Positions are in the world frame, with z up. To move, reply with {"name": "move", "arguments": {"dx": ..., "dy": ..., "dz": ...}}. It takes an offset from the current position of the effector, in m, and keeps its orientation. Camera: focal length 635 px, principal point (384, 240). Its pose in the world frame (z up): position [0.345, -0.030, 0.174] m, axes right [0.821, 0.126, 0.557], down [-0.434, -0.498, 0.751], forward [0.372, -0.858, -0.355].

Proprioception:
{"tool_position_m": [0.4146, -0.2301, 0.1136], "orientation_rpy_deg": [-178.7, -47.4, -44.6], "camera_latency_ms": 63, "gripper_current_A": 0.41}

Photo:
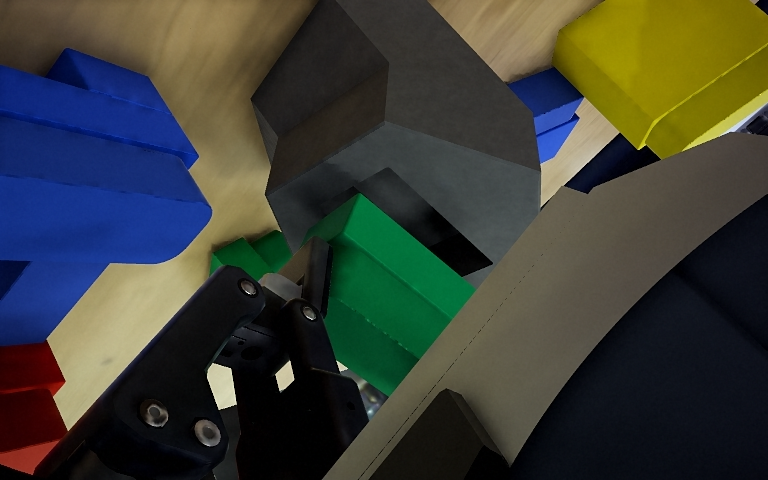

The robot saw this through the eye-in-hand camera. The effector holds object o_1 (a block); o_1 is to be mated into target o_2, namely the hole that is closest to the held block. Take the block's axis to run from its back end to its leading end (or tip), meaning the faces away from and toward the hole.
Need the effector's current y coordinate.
-0.2301 m
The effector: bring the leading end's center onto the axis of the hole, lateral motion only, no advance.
{"name": "move", "arguments": {"dx": 0.0029, "dy": 0.0005, "dz": 0.0022}}
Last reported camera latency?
63 ms
